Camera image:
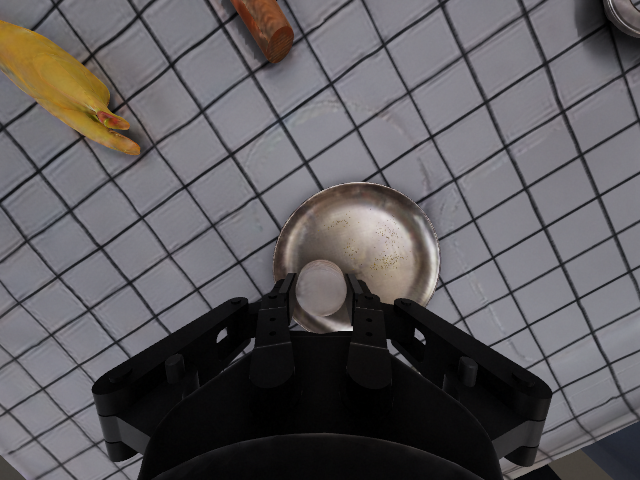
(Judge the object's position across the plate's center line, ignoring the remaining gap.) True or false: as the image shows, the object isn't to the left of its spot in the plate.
False
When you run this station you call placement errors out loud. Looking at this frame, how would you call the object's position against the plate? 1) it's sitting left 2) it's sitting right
1
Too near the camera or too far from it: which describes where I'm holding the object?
Too far from it.
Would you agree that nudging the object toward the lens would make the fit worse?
No
